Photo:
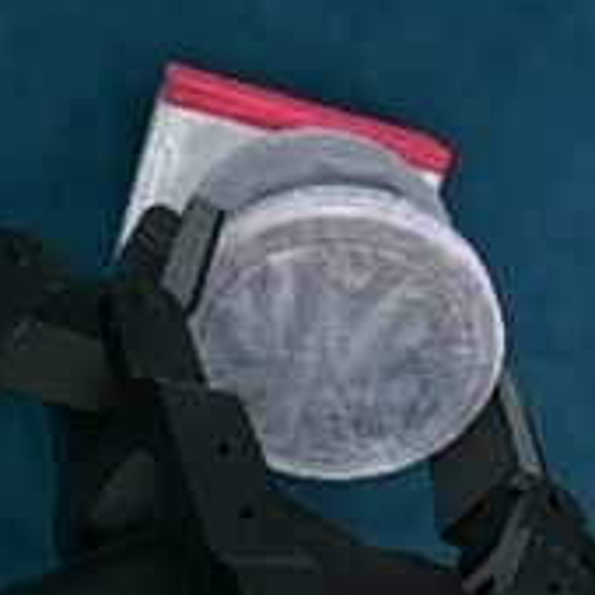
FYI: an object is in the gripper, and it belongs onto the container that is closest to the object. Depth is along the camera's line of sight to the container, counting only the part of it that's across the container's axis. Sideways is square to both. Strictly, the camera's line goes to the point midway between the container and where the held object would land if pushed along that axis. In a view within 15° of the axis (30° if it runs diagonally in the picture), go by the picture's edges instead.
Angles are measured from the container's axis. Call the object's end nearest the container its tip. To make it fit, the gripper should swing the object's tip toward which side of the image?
Left
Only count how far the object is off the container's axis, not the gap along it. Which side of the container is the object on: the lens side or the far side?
the far side
